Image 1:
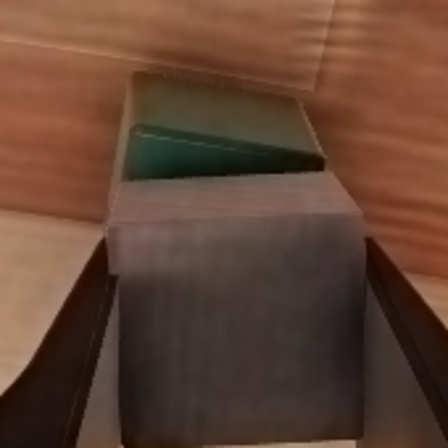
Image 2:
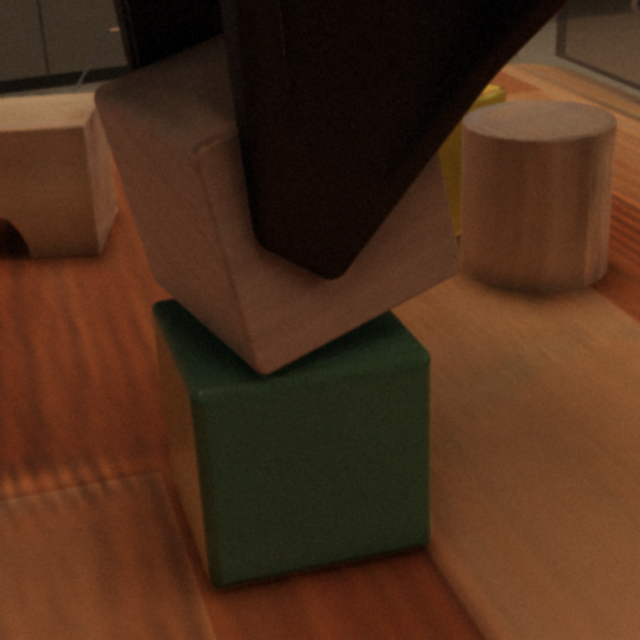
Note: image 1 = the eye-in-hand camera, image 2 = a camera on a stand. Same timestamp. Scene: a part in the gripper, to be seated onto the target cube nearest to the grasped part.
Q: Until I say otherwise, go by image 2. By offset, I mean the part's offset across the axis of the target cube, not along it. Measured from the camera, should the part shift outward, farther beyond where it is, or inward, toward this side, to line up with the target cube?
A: Inward
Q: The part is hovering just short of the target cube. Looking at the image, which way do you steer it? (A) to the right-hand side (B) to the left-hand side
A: B
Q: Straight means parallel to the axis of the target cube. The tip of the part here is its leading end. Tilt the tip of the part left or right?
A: Left
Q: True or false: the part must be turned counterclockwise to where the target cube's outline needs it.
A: False
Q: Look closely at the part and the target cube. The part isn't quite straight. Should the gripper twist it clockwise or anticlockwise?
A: clockwise
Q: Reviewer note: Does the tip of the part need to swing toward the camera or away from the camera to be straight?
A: The tip needs to swing 7° toward the camera.
